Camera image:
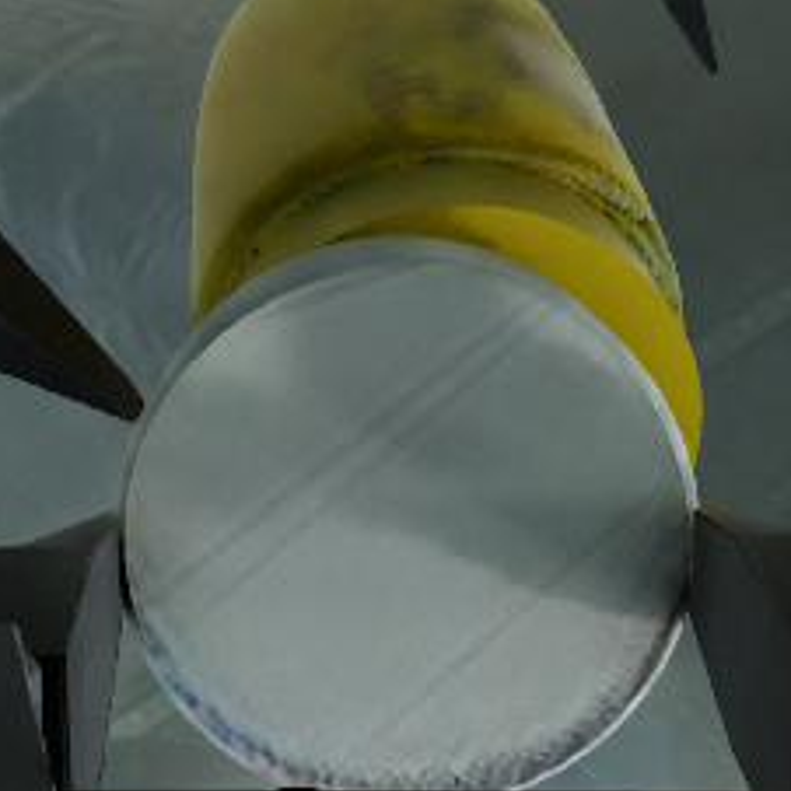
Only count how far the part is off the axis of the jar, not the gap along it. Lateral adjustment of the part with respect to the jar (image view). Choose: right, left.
Right

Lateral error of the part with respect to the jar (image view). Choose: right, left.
Left

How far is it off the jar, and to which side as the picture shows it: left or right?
7.3 mm to the left

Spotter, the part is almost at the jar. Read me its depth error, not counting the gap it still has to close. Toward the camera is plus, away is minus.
-2.9 mm

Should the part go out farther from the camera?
No

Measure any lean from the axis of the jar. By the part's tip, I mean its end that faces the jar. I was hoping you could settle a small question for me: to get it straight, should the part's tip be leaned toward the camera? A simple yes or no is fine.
Yes
